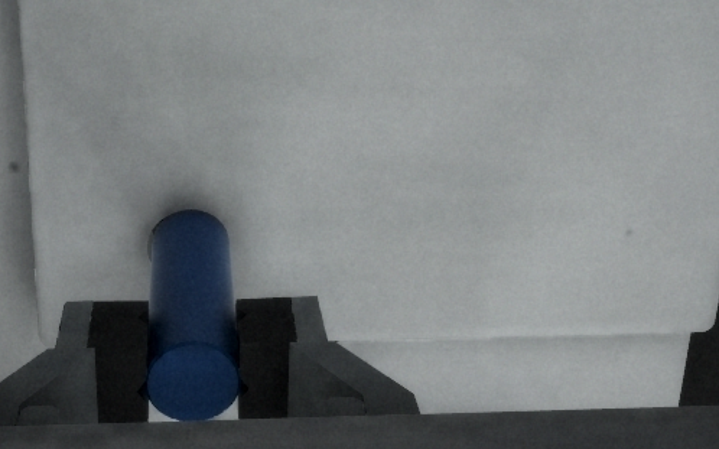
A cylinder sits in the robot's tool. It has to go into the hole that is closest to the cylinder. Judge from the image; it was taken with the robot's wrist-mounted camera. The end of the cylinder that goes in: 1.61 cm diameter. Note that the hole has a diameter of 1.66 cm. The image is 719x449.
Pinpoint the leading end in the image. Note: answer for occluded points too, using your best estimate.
[190, 243]
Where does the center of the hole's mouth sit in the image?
[187, 247]
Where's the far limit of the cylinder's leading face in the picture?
[191, 277]
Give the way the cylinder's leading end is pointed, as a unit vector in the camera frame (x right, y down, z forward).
[-0.07, -0.35, 0.93]
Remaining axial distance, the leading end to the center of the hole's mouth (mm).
1.4 mm
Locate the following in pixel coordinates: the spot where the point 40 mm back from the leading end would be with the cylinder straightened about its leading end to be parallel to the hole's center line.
[191, 347]
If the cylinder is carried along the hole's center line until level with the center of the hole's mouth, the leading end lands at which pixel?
[190, 240]
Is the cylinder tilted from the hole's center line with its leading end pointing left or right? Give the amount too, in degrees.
0.0°
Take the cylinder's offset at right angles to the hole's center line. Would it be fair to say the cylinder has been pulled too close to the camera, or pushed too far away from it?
pulled
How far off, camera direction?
1.8 mm too close to the camera.
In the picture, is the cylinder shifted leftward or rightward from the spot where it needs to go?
It's shifted rightward.
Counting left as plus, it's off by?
-0.6 mm
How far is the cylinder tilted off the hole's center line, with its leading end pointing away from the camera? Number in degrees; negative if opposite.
-0.4
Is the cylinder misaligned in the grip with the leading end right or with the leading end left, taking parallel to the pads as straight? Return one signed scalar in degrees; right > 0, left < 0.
-0.1
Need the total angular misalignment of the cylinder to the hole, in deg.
0.4°
